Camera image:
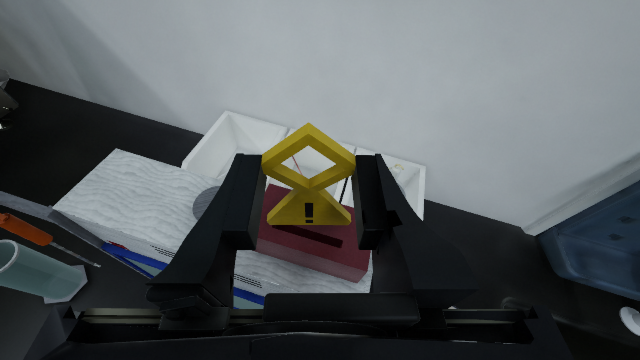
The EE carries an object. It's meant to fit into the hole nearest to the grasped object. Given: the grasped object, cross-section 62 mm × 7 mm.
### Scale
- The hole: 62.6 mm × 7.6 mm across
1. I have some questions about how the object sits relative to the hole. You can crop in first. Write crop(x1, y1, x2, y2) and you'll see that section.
crop(200, 80, 410, 290)
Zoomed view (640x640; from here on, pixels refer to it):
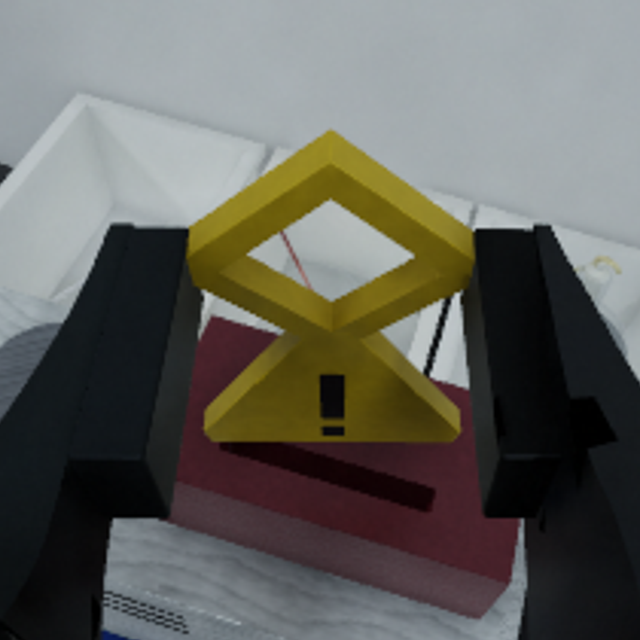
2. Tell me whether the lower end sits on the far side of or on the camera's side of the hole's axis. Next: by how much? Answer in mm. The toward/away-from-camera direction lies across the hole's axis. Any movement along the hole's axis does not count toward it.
camera's side, 2.8 mm
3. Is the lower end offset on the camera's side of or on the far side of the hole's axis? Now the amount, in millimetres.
camera's side, 2.8 mm
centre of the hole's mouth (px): (327, 469)
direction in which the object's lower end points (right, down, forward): [-0.03, 0.55, 0.84]
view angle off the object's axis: 24°
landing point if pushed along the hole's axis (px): (326, 478)
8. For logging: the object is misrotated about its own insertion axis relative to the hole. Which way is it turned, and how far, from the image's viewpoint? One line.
counterclockwise 16 degrees
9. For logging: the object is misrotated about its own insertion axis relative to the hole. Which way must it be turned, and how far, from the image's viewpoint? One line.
clockwise 16 degrees
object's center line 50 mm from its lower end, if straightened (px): (348, 315)
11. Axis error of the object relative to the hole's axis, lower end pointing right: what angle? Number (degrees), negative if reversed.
3
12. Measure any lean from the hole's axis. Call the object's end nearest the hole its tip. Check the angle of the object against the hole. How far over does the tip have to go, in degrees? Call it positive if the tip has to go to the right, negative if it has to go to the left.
-3°
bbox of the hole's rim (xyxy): [218, 426, 436, 514]
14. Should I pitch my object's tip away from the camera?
No.
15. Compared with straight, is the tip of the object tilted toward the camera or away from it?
The tip is tilted 3° away from the camera.
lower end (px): (333, 429)
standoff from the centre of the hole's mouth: 30.4 mm
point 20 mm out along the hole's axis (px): (331, 438)
